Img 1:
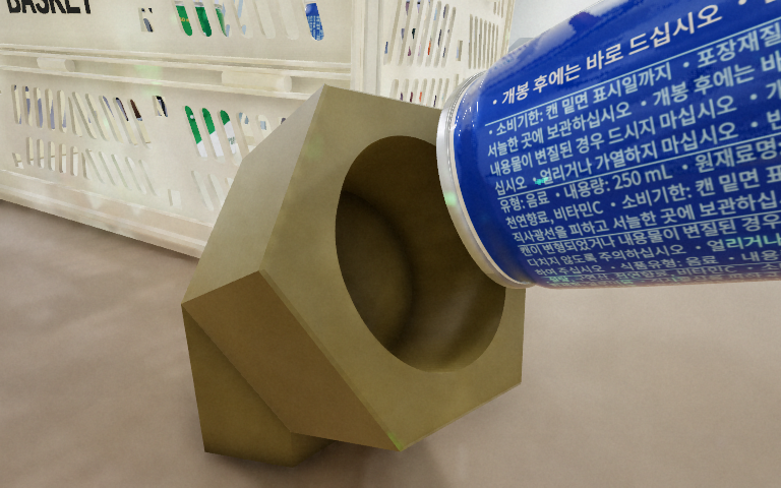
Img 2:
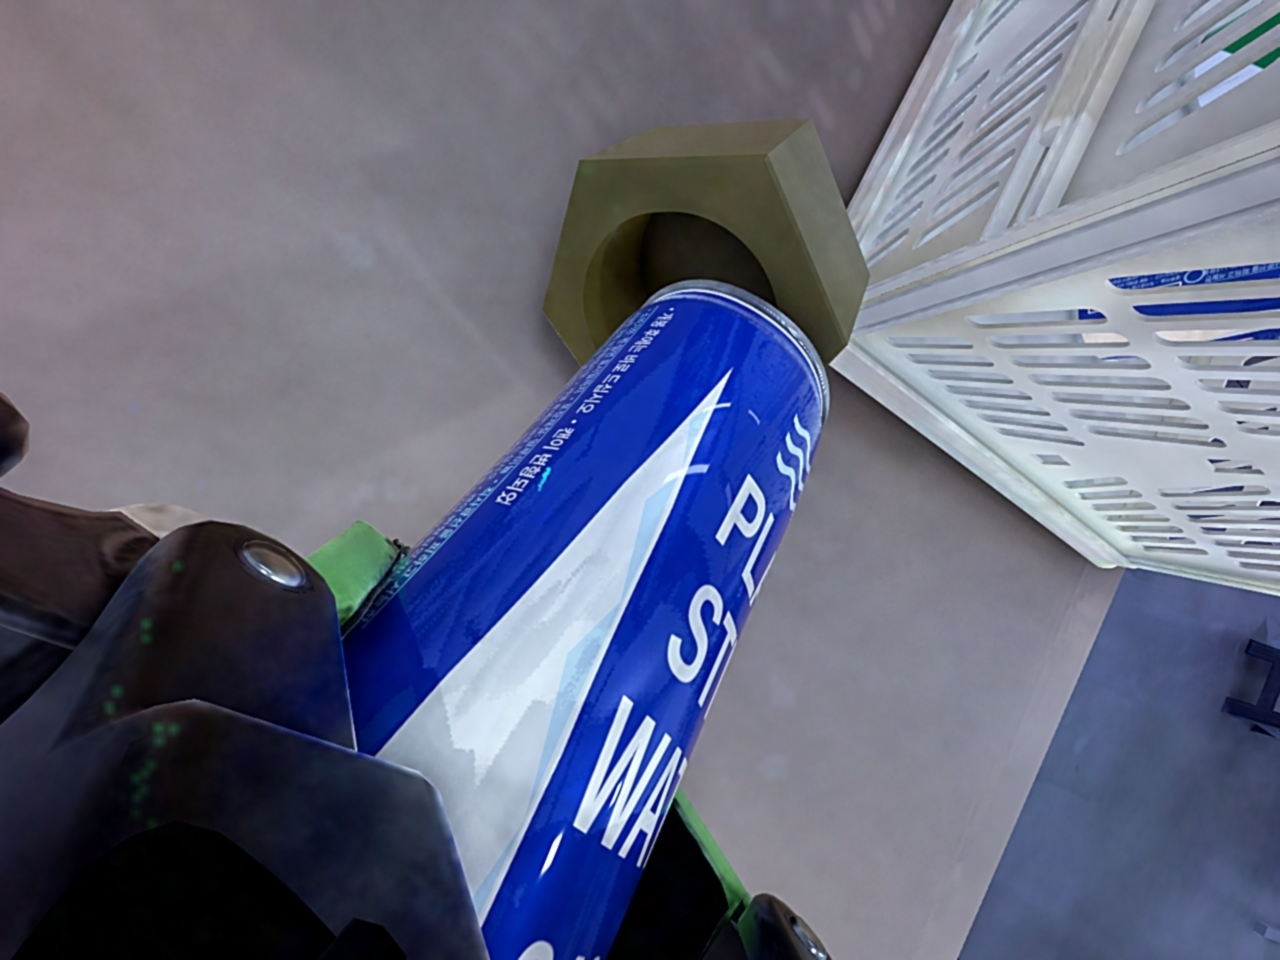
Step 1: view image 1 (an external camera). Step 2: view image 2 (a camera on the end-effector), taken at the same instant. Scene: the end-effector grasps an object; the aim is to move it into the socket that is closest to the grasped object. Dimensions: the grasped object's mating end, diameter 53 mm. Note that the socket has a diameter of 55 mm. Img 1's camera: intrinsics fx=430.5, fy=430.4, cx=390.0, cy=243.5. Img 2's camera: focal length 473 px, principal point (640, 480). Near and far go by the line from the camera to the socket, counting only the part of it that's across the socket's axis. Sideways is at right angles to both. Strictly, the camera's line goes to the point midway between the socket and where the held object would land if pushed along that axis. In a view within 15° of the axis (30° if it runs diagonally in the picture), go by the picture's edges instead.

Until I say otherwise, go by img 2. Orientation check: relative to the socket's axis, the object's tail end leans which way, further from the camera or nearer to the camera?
Further

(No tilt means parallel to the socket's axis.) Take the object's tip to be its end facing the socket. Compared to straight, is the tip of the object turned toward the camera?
Yes
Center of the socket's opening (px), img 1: (434, 248)
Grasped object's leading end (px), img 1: (505, 180)
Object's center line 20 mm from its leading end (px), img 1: (595, 157)
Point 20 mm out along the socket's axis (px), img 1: (508, 226)
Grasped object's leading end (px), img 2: (720, 383)
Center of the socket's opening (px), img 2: (673, 326)
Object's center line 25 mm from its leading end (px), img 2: (674, 452)
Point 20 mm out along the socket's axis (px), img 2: (641, 363)
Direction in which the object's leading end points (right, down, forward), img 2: [0.48, -0.70, 0.54]
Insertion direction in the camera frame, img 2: [0.43, -0.65, 0.63]
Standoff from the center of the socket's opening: 13.7 mm
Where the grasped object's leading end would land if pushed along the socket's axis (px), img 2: (737, 355)
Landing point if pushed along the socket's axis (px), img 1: (460, 198)
